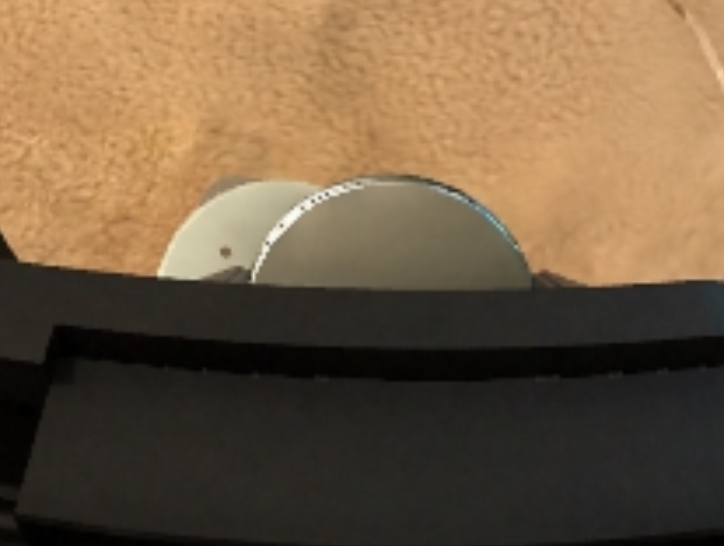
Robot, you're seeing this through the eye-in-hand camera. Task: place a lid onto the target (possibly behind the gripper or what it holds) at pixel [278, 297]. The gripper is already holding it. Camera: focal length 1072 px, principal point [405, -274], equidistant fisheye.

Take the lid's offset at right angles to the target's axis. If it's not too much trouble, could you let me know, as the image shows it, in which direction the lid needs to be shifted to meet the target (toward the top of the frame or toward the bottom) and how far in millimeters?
Toward the top of the frame, 2.4 mm
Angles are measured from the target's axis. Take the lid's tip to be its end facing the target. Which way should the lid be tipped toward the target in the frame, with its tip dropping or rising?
dropping
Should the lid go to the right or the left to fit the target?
It should go to the left.
